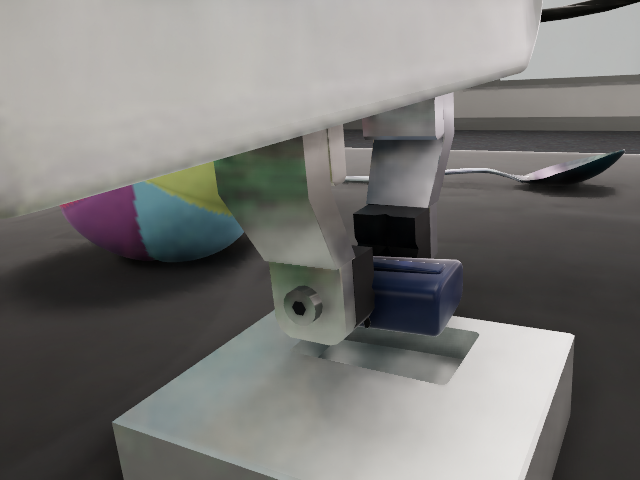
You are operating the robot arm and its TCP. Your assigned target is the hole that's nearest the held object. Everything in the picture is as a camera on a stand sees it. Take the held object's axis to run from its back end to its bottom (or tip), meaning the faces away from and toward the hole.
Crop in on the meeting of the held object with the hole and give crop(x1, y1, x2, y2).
crop(250, 160, 570, 480)
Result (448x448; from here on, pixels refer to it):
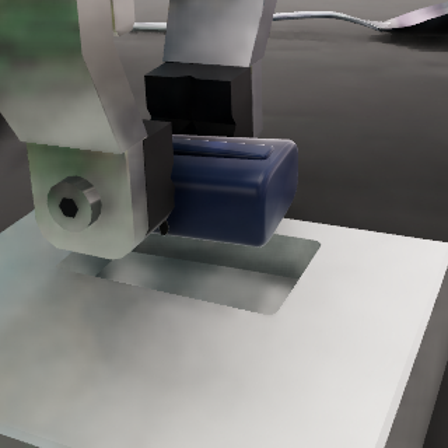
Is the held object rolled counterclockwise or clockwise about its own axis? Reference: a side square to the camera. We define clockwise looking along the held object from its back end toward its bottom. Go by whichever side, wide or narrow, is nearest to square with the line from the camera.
clockwise
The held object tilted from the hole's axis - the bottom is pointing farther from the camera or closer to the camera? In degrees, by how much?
0°
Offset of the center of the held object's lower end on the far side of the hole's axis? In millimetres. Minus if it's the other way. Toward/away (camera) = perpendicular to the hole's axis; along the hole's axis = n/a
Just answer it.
+5.8
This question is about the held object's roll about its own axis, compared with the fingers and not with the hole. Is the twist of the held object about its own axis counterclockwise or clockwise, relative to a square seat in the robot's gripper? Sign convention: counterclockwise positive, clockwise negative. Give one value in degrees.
+6
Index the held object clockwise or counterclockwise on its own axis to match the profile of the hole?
clockwise
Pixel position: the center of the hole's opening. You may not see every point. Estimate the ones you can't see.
(188, 255)
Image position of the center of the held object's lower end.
(176, 213)
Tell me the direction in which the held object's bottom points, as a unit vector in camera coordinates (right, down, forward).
[0.07, 0.95, 0.29]
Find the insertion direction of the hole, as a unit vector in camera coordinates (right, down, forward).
[0.08, 0.95, 0.29]
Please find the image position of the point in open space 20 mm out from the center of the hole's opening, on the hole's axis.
(182, 146)
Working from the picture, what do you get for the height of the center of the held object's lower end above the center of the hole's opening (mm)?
5.4 mm
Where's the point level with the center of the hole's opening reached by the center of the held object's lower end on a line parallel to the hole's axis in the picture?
(178, 240)
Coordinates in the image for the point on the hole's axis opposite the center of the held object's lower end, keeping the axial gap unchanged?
(186, 227)
